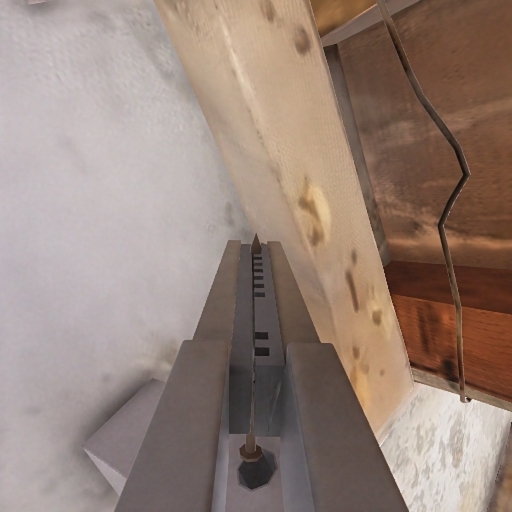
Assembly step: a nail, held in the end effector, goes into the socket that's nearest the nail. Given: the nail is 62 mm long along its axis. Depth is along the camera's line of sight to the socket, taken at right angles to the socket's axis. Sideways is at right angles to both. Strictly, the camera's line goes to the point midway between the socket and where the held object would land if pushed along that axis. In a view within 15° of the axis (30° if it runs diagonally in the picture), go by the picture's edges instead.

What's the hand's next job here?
Swing the nail's rear end 25° left and 2° to the near side, pivoting on its leading end. Then guide it straight in.
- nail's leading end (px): [250, 453]
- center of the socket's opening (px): [256, 468]
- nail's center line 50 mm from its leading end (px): [255, 278]
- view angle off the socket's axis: 42°
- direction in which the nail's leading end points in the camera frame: [-0.03, 0.99, 0.17]
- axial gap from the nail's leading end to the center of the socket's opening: 6.1 mm
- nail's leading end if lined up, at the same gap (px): [249, 454]
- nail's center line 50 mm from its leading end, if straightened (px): [173, 306]
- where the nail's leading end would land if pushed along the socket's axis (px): [258, 468]
